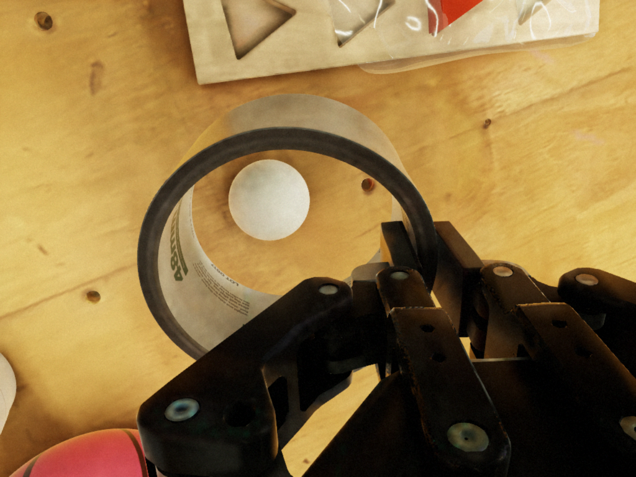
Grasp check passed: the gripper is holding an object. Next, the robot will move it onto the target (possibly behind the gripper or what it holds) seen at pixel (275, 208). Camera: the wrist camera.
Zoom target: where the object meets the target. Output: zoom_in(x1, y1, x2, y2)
zoom_in(30, 0, 410, 380)
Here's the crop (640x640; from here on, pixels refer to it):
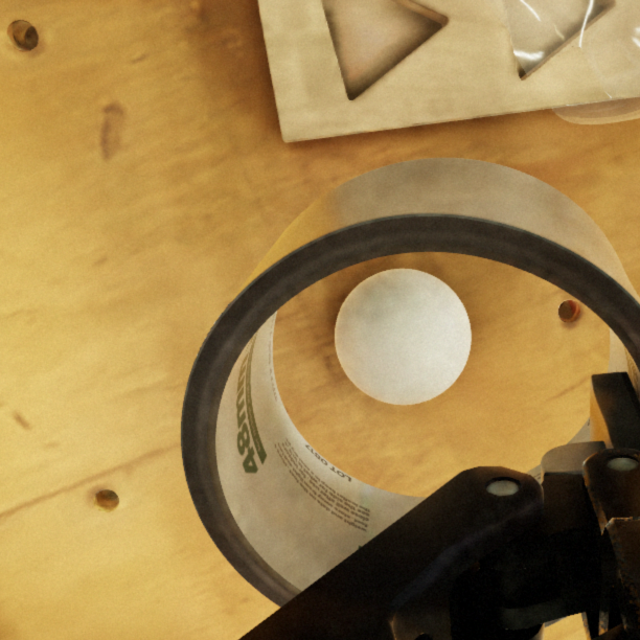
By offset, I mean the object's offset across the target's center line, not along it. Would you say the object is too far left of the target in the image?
No
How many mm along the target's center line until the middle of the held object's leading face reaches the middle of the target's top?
Can't tell exactly from nearly end-on: roughly 20 to 45 mm. A look from the side would help.
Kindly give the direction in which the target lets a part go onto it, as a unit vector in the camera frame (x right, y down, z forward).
[-0.23, -0.26, 0.94]
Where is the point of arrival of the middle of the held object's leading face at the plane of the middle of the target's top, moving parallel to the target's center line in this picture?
(416, 326)
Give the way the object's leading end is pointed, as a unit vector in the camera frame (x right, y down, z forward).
[-0.01, -0.44, 0.90]
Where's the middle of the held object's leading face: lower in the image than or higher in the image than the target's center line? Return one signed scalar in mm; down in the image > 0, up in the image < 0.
-6.7
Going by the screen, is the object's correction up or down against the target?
The correction is down on the screen.
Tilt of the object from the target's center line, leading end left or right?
Right
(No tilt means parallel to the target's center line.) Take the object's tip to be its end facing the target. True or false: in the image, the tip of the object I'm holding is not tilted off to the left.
True
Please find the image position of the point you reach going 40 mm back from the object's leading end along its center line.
(430, 435)
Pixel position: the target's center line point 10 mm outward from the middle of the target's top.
(418, 358)
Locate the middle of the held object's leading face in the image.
(438, 353)
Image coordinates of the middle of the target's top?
(413, 350)
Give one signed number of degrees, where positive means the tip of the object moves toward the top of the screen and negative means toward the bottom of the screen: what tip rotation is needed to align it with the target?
-11
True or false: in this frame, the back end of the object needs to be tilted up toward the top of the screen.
True
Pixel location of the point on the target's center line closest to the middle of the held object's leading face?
(435, 381)
